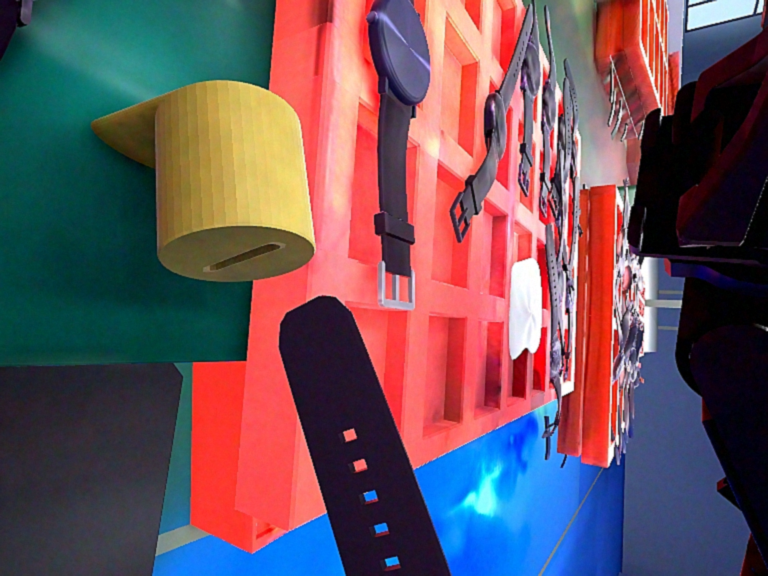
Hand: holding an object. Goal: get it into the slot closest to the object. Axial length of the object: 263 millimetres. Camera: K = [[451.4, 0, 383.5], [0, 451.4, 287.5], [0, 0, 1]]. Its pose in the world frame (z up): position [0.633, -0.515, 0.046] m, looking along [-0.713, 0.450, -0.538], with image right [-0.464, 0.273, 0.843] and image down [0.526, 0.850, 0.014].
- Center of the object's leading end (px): (305, 304)
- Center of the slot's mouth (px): (240, 257)
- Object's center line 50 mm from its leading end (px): (381, 533)
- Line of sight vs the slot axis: 68°
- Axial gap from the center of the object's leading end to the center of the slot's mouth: 15.6 mm
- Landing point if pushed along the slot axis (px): (298, 241)
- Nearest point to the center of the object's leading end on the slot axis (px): (245, 319)

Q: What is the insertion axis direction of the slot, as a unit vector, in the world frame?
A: [-0.62, -0.72, -0.29]

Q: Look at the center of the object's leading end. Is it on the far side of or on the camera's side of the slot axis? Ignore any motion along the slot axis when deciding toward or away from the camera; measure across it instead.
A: Camera's side

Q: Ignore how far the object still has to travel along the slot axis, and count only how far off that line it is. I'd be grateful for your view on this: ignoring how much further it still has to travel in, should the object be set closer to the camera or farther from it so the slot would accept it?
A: farther

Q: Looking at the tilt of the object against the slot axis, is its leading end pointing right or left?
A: Left

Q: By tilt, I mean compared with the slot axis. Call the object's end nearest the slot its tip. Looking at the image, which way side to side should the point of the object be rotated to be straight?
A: Right
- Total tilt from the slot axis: 11°
